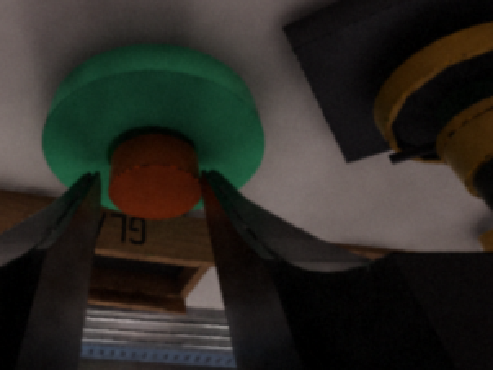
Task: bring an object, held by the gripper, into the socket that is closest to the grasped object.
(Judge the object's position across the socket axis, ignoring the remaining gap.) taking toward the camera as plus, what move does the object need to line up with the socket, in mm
+3.2 mm
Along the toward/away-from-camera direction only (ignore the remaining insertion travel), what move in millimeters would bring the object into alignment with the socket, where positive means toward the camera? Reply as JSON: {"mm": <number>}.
{"mm": 3.2}
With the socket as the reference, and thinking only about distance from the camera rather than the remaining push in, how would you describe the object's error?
Further from the camera than the target
